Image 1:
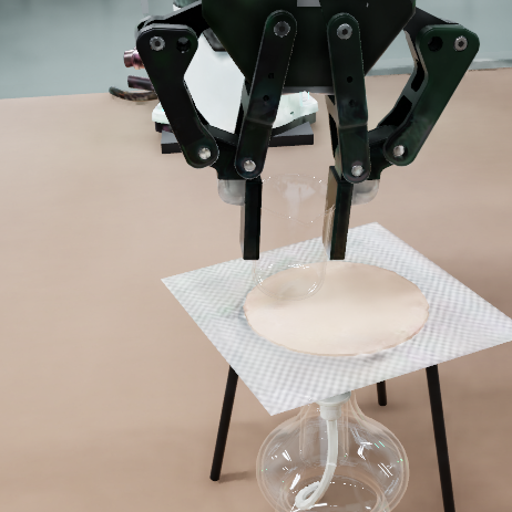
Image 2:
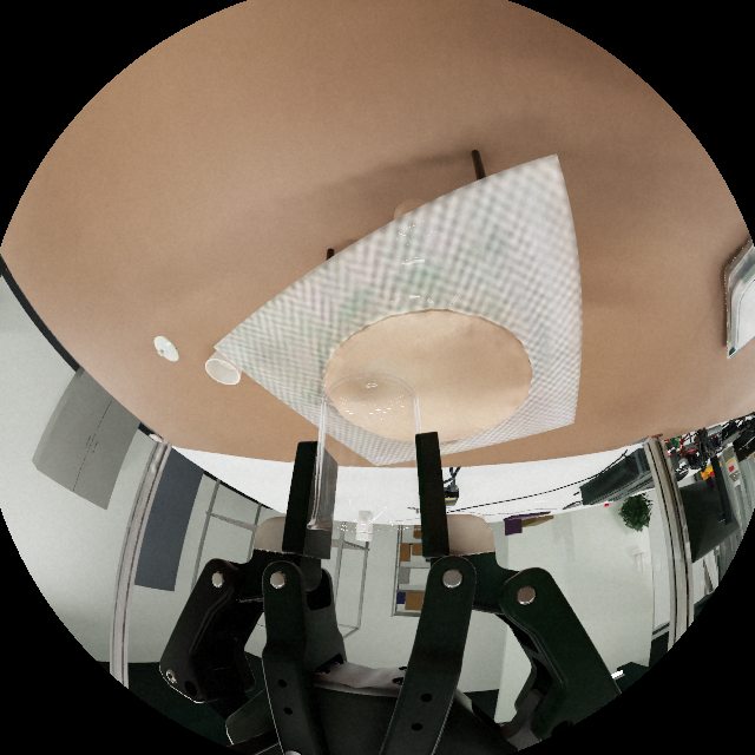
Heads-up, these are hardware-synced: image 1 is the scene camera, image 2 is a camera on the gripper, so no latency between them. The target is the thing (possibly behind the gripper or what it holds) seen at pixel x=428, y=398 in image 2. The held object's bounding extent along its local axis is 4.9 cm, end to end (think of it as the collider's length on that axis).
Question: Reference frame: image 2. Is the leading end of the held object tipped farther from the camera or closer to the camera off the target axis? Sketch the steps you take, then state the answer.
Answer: Leading end at [370, 391]
30 mm back along its center line: [370, 471]
If it were straight, that would be at [360, 468]
The difference has a component of 3.8 px farther from the camera
At about 1.08 px/mm, that's 3.8 / 1.08 = 3.5 mm
Its tail end leans asin(3.5 / 30) = 7° that way, so its leading end points closer to the camera
So: closer

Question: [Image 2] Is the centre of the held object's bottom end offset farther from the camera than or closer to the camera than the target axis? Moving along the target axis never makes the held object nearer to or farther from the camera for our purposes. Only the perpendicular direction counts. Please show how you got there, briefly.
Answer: Image 2: leading end at [370, 391], target at [428, 398]
Image 1: leading end at [287, 284], target at [335, 302]
Let g be the gap along the axis, d the offset away from image 2's camera, and s the offset to the right in image 2
s ≈ -22.6 mm
In image 2 it looks -3.4 mm out along the axis: 0.82 g + 0.56 d + 0.07 s = -3.4
In image 1 it looks 8.2 mm out along the axis: 0.86 g - 0.51 d + 0.01 s = 8.2
Solving: g = 4.2 mm, d = -9.4 mm
So: closer

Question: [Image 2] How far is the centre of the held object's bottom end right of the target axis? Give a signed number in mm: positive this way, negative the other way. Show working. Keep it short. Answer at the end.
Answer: Leading end at [370, 391], target at [428, 398]
Gap along the axis ≈ 4.2 mm
Pushed straight on, it lands at [371, 381]
Its miss has a component of 58.3 px left
Scale that way ≈ 2.58 px/mm
Offset = 58.3 / 2.58 = 22.6 mm
So: -22.6

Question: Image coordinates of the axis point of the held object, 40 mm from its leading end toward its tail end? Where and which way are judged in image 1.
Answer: [293, 212]

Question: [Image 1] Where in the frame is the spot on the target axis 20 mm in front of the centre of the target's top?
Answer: [335, 264]

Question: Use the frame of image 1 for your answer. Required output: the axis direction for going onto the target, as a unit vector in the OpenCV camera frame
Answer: [0.06, 0.86, 0.51]

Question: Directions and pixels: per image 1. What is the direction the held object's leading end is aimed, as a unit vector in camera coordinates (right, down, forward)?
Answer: [-0.02, 0.79, 0.62]

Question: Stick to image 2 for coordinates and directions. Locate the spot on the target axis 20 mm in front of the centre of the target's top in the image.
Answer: [429, 443]

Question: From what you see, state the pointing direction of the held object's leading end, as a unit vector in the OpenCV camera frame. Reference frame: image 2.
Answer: [-0.01, -0.84, 0.54]

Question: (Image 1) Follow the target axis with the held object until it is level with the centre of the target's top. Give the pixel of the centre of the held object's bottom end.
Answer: [287, 291]

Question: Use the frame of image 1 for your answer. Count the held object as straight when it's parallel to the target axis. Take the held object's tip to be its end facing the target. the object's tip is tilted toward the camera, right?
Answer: no

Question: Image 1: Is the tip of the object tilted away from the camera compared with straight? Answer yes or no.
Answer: yes
